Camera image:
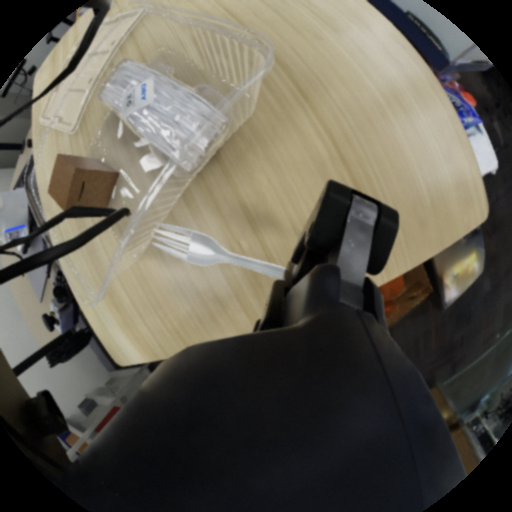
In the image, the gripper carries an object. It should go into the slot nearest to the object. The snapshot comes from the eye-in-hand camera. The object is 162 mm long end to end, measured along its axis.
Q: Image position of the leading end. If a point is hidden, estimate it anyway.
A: (152, 232)

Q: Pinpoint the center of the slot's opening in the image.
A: (81, 191)

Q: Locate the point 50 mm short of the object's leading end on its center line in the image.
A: (205, 250)

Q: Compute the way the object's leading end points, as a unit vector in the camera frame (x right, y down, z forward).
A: [-0.95, -0.31, 0.00]

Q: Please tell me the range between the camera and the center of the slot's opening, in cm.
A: 27.5 cm

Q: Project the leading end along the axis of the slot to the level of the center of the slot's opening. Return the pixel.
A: (81, 178)

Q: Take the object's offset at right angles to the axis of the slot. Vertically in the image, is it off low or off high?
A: High

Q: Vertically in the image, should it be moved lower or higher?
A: Lower

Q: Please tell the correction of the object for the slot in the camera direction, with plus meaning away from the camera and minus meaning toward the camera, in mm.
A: +13.5 mm

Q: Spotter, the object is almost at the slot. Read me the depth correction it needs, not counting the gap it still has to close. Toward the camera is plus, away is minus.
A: -13.5 mm
